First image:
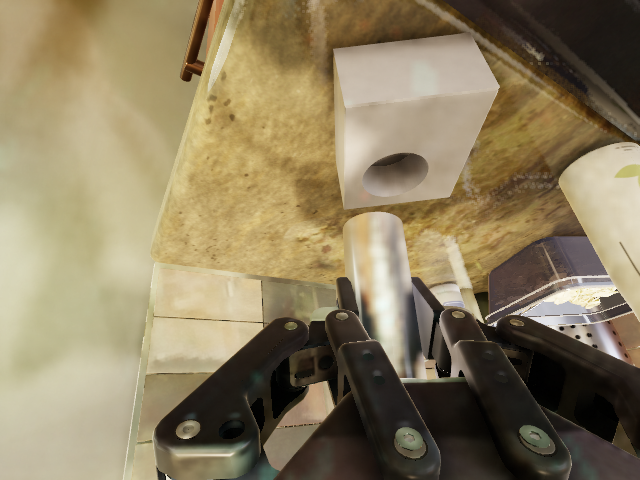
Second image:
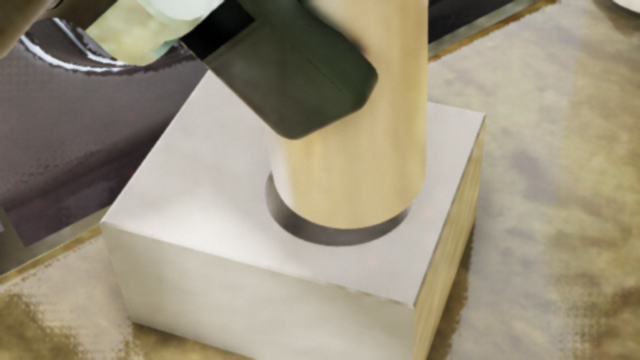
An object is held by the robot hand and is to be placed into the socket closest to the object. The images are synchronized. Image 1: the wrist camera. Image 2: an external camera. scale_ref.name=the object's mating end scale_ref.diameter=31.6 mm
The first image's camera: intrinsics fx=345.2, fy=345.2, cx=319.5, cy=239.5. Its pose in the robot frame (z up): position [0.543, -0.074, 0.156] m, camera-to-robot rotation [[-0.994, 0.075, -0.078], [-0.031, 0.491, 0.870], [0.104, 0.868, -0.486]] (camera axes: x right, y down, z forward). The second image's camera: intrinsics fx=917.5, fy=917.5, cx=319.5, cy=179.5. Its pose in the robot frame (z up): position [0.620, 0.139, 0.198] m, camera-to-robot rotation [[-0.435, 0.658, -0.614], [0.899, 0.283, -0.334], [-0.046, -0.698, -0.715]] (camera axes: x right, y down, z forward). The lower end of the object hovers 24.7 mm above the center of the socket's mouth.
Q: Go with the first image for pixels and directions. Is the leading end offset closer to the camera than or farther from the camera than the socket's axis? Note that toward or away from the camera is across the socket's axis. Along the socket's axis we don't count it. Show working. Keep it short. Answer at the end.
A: The first image: leading end at (372, 227), socket at (394, 176)
The second image: leading end at (349, 169), socket at (339, 188)
Let g be the gap along the axis, d the offset away from the first image's camera, and s the offset to the right in the first image
s ≈ -17.7 mm
In the first image it looks 22.0 mm out along the axis: 0.8 g + 0.6 d + 0.03 s = 22.0
In the second image it looks 2.2 mm across the axis (right is positive): 0.99 d + 0.15 s = 2.2
Solving: g = 24.5 mm, d = 4.9 mm
Final answer: farther
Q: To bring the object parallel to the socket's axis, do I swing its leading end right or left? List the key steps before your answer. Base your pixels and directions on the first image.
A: Leading end at (372, 227)
50 mm back along its center line: (382, 321)
If it were straight, that would be at (391, 320)
The difference has a component of 9.6 px left
At about 2.2 px/mm, that's 9.6 / 2.2 = 4.4 mm
Its rear end leans asin(4.4 / 50) = 5° that way, so its leading end points right
Final answer: left
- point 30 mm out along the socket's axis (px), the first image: (407, 223)
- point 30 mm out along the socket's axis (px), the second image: (335, 92)
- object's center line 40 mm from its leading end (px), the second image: (339, 19)
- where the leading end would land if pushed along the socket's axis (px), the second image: (351, 246)
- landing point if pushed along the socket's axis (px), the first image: (364, 189)
